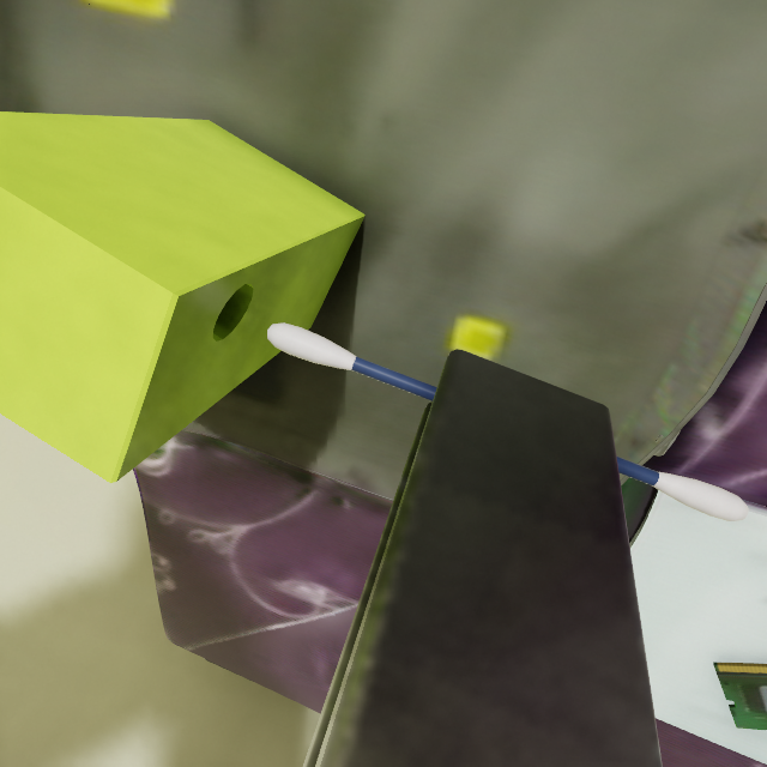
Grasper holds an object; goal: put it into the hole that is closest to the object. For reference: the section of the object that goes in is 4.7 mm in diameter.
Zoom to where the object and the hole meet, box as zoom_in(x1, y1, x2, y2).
zoom_in(120, 240, 420, 540)
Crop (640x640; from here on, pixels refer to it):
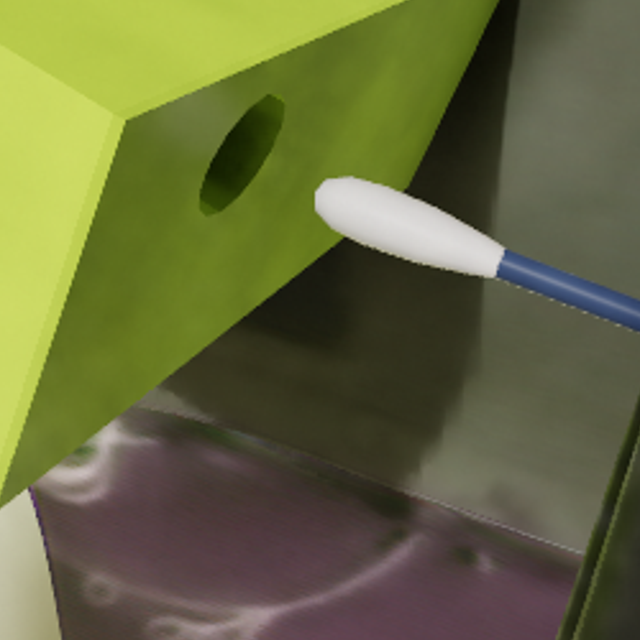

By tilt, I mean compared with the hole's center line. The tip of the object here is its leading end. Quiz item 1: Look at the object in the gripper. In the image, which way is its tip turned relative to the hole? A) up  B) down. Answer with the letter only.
B

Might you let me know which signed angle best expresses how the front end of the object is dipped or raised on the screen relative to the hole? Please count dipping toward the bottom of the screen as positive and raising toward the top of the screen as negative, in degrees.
+11°

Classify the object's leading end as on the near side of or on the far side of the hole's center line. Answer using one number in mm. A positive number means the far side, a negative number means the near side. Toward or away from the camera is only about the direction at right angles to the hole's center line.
5.5

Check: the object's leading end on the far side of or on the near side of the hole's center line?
far side

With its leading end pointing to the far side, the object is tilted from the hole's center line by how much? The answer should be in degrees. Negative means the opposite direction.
1

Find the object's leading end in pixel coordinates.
[314, 192]

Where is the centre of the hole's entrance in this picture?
[243, 155]

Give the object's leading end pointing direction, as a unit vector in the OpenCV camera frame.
[-0.93, -0.36, 0.03]

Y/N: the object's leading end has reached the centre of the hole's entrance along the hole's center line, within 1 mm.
no

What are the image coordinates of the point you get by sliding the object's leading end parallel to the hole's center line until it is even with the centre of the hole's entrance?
[265, 162]

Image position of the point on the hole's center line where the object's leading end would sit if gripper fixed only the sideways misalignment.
[295, 186]
